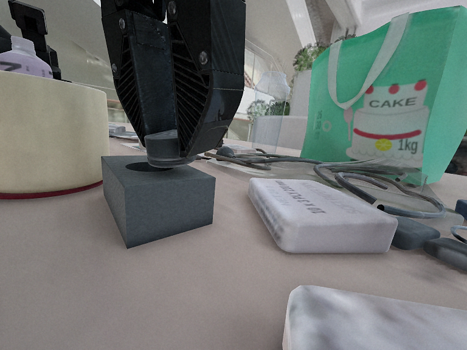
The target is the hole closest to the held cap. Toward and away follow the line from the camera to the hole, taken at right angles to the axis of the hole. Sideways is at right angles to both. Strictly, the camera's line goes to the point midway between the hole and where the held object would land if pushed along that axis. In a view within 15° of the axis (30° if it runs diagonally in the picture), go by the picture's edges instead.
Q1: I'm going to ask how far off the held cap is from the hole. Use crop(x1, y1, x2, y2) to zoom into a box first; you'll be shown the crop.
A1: crop(80, 30, 270, 220)
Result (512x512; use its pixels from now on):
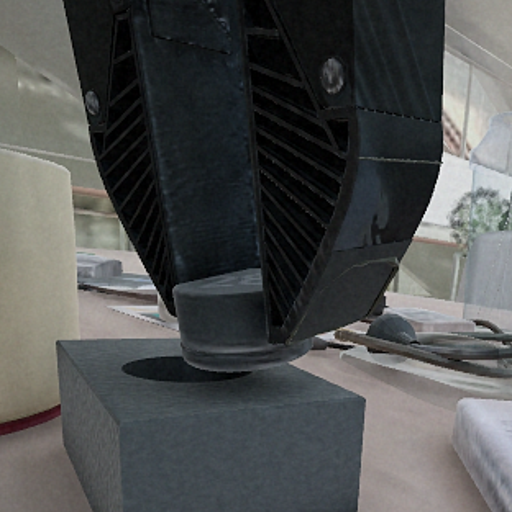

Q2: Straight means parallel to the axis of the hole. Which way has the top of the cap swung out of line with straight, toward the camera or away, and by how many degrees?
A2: Toward the camera, 8°

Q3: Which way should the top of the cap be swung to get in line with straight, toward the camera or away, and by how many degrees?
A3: Away from the camera, 8°

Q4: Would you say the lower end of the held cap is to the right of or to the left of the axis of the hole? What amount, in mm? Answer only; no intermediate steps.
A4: 14.4 mm right

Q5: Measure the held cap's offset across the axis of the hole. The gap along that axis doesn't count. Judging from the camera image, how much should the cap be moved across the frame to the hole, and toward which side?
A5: 14.4 mm toward the left

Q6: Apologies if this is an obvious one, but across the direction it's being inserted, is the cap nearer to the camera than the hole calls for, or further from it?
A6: nearer

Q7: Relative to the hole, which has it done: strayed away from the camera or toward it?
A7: toward

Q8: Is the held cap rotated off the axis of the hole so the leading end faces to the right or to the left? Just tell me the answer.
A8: Right
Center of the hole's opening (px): [190, 367]
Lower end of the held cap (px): [250, 349]
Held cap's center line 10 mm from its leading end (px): [244, 309]
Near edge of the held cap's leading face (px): [255, 371]
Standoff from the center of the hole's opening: 8.5 mm
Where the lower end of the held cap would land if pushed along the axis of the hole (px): [249, 382]
